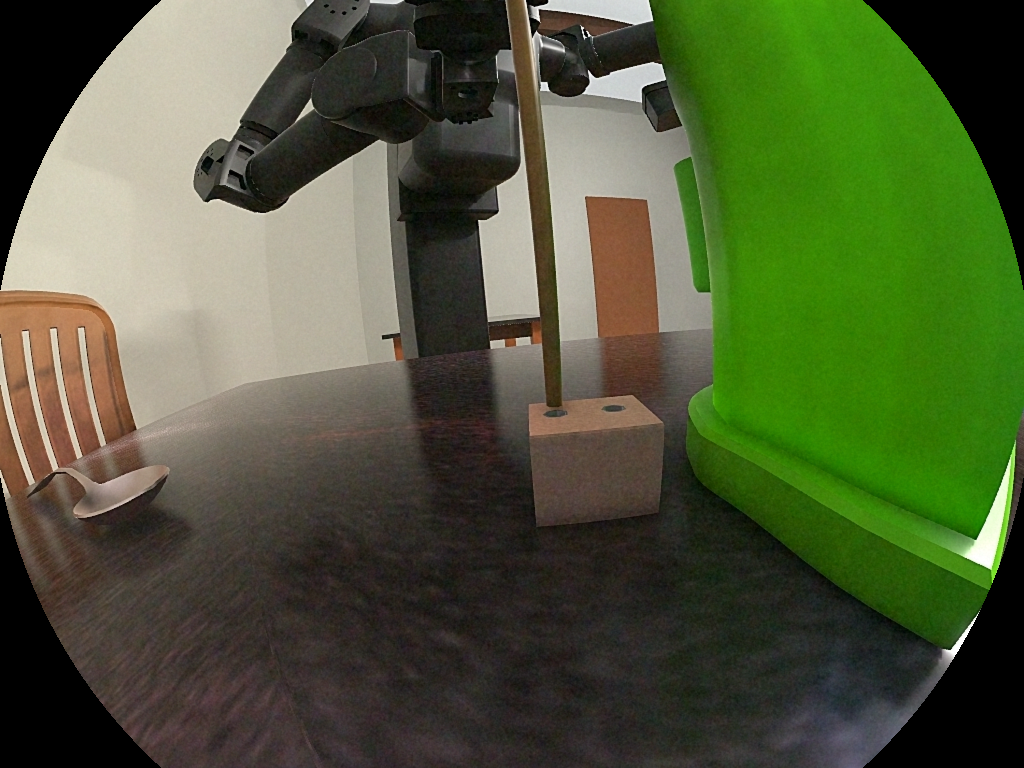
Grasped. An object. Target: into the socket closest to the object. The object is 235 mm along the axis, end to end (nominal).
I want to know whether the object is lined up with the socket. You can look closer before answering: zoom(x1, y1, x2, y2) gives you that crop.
zoom(480, 280, 630, 430)
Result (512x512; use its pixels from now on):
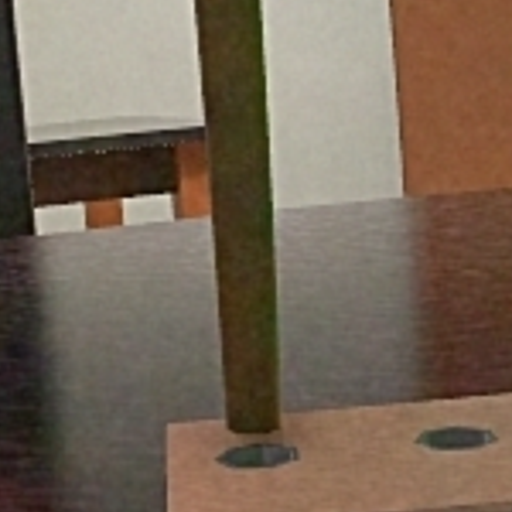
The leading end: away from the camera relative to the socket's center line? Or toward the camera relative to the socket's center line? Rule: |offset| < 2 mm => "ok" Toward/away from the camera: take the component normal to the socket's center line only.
Away
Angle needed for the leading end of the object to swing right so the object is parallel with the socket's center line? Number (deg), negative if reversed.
+1.0
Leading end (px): [255, 427]
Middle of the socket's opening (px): [258, 456]
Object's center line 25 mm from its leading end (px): [236, 112]
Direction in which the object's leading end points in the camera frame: [0.08, 0.97, 0.21]
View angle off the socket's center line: 72.6°
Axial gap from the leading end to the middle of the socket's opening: 0.9 mm
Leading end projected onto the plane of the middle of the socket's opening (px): [255, 437]
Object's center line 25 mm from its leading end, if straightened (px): [230, 113]
